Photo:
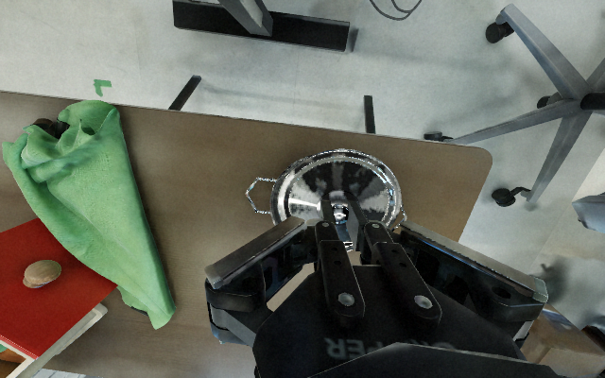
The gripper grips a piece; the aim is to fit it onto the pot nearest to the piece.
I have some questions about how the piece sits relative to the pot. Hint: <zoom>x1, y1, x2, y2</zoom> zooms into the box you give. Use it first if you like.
<zoom>220, 80, 450, 310</zoom>
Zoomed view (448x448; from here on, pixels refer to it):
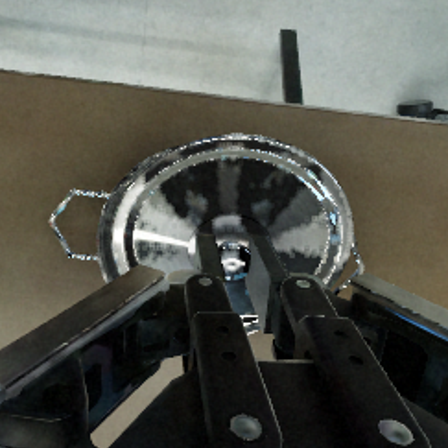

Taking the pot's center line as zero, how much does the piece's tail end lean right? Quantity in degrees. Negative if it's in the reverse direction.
-1.4

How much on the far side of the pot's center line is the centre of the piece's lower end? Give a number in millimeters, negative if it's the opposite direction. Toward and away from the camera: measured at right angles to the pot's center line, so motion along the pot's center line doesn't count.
-6.6

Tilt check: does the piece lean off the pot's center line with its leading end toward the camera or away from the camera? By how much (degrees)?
Toward, 9.3°

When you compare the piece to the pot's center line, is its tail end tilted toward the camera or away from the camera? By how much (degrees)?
Away, 9.3°

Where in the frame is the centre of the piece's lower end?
[228, 245]

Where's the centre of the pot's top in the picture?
[205, 251]

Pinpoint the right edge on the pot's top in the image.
[320, 238]

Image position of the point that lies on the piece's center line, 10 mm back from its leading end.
[230, 259]

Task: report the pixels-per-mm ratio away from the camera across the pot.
2.0

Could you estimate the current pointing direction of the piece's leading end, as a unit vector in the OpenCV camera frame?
[0.07, -0.51, 0.86]

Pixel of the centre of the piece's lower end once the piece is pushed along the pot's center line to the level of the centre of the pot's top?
[227, 235]
